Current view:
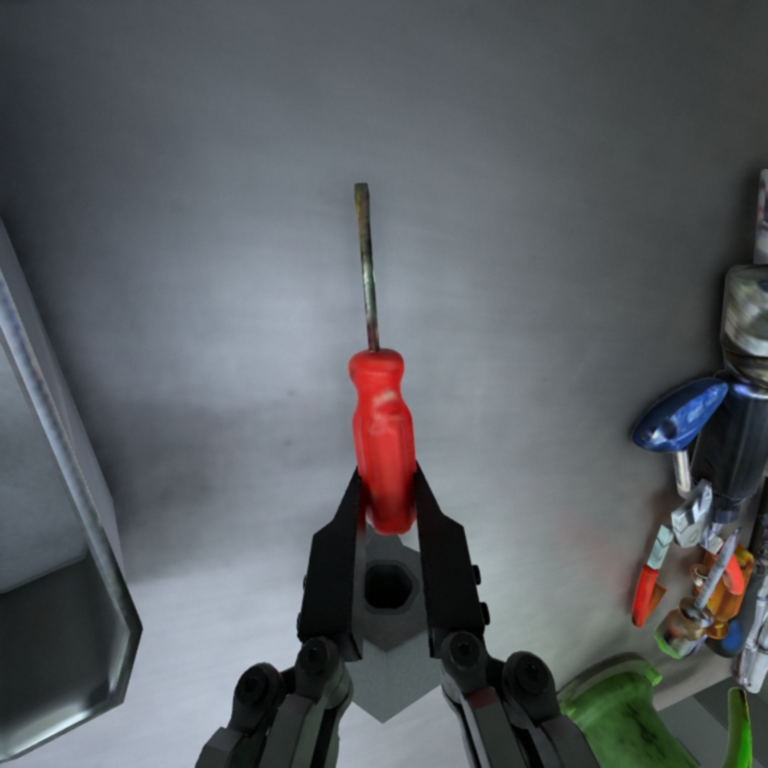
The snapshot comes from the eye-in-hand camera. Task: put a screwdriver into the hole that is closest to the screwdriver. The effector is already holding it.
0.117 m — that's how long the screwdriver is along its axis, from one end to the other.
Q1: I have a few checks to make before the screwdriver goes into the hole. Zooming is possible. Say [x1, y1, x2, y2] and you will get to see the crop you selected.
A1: [230, 310, 590, 670]
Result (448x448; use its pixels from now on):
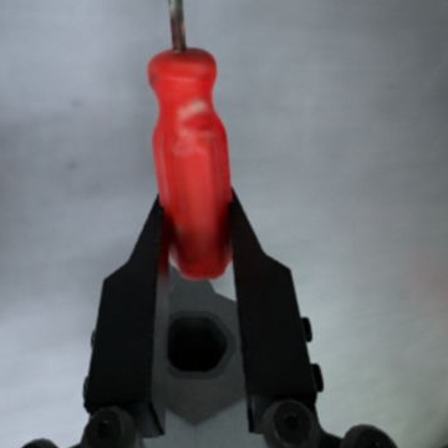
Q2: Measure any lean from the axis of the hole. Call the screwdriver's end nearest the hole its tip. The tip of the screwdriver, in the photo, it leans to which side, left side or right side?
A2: right
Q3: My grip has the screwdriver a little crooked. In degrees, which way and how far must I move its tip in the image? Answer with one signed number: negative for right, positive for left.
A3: 7.5°
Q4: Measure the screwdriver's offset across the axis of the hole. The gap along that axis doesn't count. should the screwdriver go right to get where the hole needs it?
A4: no
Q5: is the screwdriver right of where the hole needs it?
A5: yes
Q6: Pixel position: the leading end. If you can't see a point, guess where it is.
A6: (203, 265)
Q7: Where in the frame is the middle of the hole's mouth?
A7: (194, 342)
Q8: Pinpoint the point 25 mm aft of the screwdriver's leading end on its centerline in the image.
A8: (195, 195)
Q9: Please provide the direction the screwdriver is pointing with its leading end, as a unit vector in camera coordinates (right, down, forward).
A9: [0.10, 0.94, 0.32]
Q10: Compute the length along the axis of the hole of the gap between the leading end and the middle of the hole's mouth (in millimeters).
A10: 30.8
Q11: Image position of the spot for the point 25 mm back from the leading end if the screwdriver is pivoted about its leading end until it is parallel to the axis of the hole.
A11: (206, 195)
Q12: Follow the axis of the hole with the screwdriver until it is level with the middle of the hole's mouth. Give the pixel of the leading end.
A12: (199, 340)
